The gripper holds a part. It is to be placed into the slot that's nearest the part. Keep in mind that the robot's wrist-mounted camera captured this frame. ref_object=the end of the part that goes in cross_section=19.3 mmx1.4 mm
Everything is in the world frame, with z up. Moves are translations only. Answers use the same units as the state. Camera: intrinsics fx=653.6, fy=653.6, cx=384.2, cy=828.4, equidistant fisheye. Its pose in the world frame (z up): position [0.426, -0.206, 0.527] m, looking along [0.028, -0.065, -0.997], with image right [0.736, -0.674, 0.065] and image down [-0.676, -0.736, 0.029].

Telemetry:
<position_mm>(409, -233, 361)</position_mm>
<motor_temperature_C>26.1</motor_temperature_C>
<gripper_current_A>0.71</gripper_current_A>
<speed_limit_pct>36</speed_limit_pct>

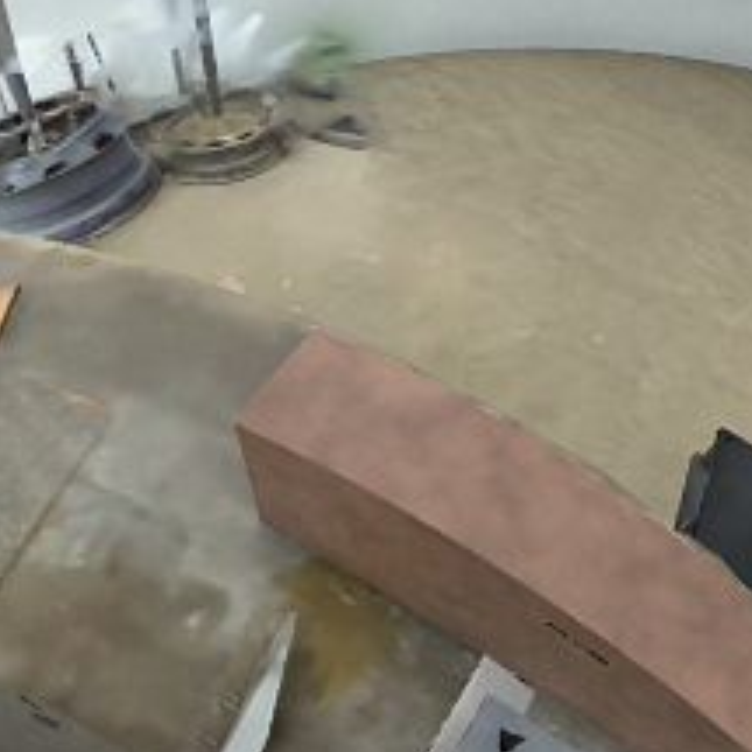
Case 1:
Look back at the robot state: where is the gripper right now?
(409, -233, 361)
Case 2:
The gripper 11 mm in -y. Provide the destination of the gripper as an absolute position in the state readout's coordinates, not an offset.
(409, -244, 361)
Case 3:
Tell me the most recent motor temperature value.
26.1 C
